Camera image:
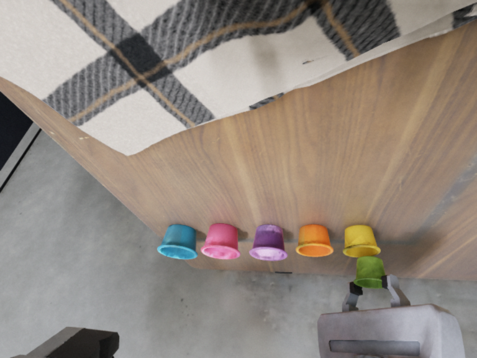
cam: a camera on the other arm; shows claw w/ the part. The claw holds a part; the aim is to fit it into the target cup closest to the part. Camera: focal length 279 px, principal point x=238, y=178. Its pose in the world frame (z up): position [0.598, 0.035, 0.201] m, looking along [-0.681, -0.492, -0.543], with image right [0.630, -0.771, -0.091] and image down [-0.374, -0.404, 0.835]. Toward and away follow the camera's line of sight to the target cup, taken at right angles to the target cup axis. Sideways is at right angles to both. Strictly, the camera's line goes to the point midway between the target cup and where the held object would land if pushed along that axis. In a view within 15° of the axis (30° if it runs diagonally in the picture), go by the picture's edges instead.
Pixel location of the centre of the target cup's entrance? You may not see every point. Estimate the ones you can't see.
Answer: x=361, y=252
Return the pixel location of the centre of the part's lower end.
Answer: x=369, y=259
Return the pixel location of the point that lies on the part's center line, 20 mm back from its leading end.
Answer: x=370, y=272
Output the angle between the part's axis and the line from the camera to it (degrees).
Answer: 69 degrees
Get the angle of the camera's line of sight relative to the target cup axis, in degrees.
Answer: 71 degrees
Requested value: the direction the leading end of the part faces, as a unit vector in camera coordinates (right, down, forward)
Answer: [0.18, -0.81, 0.56]
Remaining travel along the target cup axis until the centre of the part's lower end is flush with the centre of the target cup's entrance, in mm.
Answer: 9.3 mm
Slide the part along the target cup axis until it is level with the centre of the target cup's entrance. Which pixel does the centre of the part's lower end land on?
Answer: x=368, y=254
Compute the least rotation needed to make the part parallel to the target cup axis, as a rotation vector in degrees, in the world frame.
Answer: [5, 2, 0]
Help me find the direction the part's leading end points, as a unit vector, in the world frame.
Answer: [0.04, -0.09, -1.00]
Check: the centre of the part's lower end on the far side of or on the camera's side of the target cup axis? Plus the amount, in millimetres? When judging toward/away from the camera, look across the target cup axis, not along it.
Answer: Hard to tell from this view: somewhere between 6.0 mm to the camera's side and 13.0 mm to the far side. A closer look or another angle would help.
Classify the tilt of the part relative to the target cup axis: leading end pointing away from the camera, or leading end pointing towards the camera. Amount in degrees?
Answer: Away, 3 degrees
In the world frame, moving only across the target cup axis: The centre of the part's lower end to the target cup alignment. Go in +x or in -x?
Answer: -x
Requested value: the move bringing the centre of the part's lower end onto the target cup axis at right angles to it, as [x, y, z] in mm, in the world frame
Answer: [-3.8, 14.2, 0.0]
